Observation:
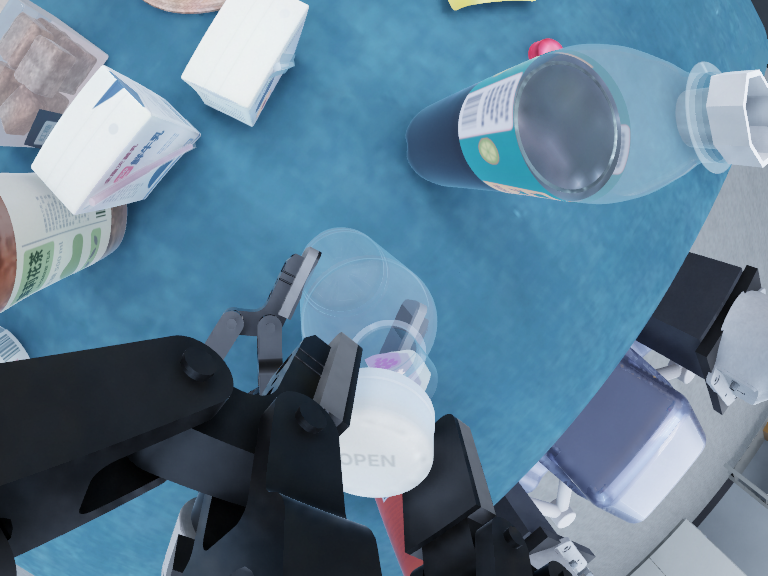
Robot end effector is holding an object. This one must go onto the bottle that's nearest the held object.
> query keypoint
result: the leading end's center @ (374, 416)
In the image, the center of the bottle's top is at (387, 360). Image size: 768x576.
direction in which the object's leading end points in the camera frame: [0.10, -0.36, 0.93]
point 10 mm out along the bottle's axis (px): (394, 373)
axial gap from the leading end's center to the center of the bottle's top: 35.4 mm
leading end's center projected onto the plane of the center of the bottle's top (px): (355, 360)
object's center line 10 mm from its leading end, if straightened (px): (382, 438)
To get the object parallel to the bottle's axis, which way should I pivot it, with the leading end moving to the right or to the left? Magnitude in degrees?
19° left
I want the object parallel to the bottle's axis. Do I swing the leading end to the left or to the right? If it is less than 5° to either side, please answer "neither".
left
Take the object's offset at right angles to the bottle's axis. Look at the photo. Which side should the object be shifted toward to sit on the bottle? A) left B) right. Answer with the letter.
B
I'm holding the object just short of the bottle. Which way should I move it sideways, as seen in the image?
Right.
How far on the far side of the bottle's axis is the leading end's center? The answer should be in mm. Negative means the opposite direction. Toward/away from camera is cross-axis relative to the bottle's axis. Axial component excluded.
-5.1
